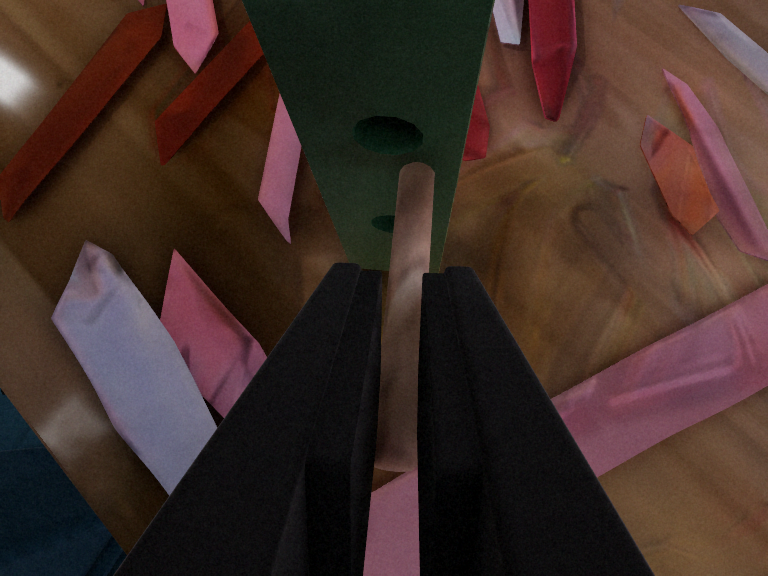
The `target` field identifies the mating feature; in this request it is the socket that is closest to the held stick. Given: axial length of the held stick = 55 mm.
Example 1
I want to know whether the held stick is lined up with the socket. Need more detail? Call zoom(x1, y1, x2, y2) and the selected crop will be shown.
zoom(240, 60, 510, 330)
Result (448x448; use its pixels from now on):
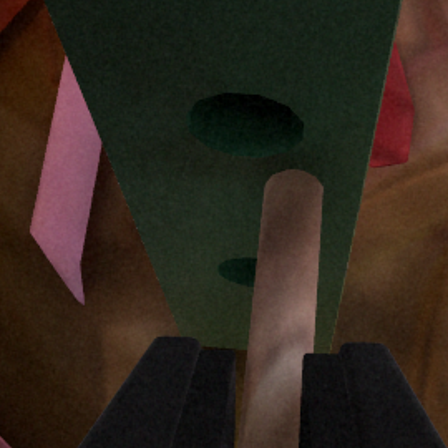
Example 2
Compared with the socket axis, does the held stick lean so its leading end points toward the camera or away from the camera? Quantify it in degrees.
15 degrees away
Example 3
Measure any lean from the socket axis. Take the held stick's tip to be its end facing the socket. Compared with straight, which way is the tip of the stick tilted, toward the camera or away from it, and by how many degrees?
Away from the camera, 15°
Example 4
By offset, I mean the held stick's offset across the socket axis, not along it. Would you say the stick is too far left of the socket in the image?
No
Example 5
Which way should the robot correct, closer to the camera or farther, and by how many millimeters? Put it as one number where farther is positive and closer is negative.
-7.8 mm
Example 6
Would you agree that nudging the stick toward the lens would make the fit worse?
No
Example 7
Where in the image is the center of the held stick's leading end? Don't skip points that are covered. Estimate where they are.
[294, 186]
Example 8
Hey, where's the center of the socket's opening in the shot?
[244, 127]
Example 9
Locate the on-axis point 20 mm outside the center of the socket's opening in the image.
[224, 301]
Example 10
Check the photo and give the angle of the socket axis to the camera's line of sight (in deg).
60
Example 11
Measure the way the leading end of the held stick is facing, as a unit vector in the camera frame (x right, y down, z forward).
[0.09, -0.87, 0.49]
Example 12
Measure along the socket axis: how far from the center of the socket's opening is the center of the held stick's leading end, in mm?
2.4 mm
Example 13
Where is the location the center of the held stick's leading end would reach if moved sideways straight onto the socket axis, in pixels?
[242, 147]
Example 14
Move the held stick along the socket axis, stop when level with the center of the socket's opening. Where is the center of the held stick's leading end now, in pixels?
[295, 167]
